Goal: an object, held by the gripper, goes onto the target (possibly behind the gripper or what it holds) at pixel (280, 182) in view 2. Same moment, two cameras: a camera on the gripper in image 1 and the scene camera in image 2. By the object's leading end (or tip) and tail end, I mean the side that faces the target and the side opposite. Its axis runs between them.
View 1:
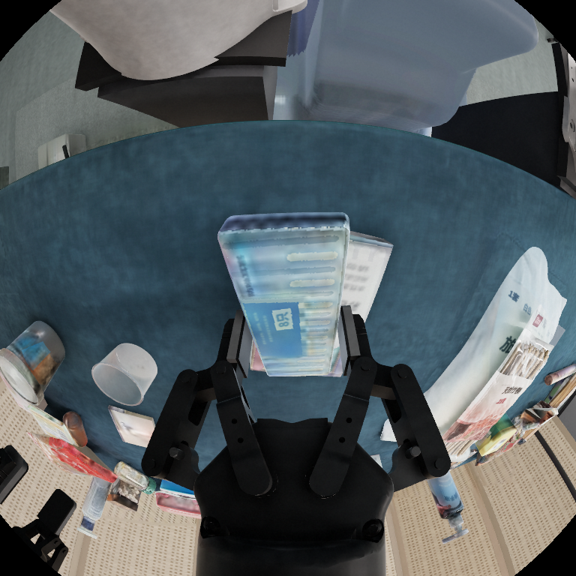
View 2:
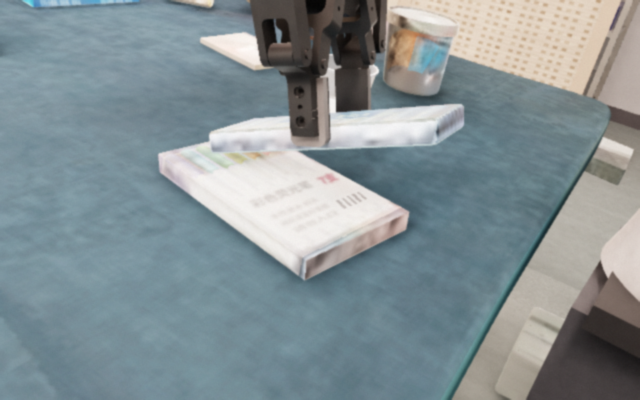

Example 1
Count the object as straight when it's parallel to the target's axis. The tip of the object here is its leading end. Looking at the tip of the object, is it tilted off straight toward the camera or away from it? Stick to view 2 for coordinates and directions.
Toward
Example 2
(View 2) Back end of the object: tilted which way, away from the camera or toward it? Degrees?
Away from the camera, 13.4°
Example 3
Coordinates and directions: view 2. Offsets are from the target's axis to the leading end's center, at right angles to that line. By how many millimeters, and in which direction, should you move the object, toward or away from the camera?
5.0 mm toward the camera
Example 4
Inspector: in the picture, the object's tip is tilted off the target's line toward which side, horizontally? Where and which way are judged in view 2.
Right
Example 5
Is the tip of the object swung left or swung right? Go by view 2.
It's swung right.
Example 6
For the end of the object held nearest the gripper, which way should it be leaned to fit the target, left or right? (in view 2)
right
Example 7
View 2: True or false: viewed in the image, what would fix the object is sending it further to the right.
False
